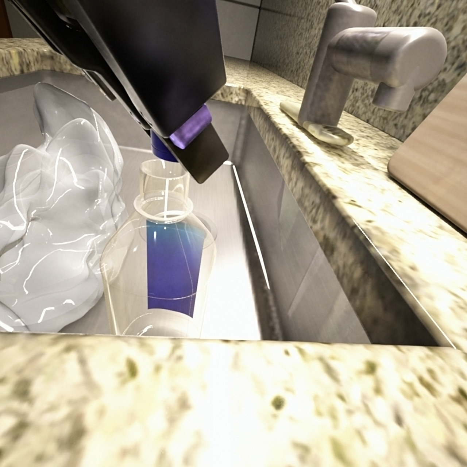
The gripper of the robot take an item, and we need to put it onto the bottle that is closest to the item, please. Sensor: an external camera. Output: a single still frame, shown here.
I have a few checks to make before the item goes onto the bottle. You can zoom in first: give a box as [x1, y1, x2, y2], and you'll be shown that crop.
[110, 100, 240, 230]
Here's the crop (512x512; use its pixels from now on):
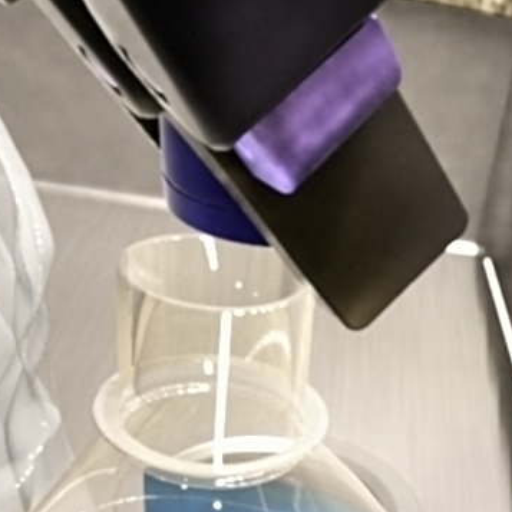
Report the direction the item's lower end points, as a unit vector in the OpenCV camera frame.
[-0.10, 0.77, 0.63]
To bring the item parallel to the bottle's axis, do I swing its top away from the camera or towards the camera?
away
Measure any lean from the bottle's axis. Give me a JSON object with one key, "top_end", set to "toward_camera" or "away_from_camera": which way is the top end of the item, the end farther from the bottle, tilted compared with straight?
{"top_end": "toward_camera"}
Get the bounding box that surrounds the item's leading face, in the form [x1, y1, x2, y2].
[165, 158, 394, 249]
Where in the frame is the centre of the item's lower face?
(282, 200)
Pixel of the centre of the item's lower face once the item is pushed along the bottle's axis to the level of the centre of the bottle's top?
(278, 257)
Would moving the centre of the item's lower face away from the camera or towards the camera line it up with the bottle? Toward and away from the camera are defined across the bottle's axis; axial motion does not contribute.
towards
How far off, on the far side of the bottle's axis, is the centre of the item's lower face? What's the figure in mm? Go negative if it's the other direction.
7
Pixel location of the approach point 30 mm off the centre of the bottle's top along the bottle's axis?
(225, 23)
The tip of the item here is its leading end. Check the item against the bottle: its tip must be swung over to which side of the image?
Left
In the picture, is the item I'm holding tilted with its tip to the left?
No
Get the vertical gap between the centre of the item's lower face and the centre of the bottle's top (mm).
8
